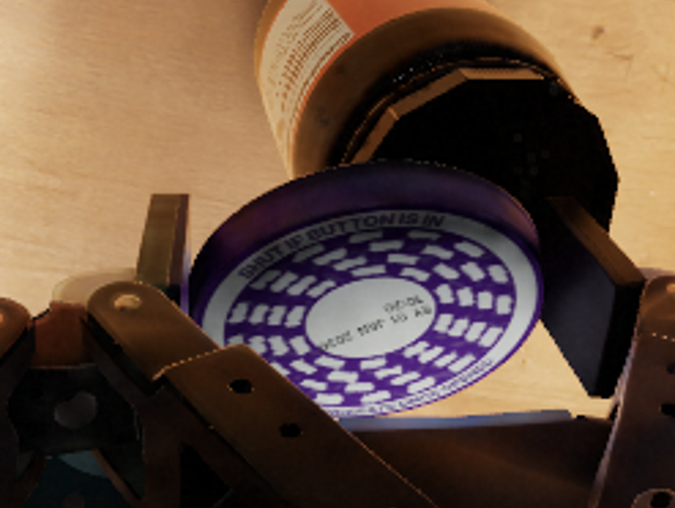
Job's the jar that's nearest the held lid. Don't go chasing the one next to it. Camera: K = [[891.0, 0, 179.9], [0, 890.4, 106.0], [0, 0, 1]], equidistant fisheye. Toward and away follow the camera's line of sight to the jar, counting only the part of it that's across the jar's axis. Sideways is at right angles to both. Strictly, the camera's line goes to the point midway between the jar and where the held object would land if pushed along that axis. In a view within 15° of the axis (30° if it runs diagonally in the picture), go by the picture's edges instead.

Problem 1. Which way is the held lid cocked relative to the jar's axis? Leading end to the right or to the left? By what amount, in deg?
Right, 13°
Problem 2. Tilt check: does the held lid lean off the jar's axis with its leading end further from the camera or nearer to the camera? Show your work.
Leading end at (366, 289)
10 mm back along its center line: (372, 332)
If it were straight, that would be at (377, 318)
The difference has a component of 12.3 px further from the camera
At about 4.5 px/mm, that's 12.3 / 4.5 = 2.7 mm
Its back end leans asin(2.7 / 10) = 16° that way, so its leading end points nearer to the camera
=> Nearer
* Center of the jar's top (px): (487, 217)
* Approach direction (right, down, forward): [-0.02, -0.32, 0.95]
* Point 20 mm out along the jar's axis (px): (522, 264)
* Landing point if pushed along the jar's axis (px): (353, 258)
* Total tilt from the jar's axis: 20°
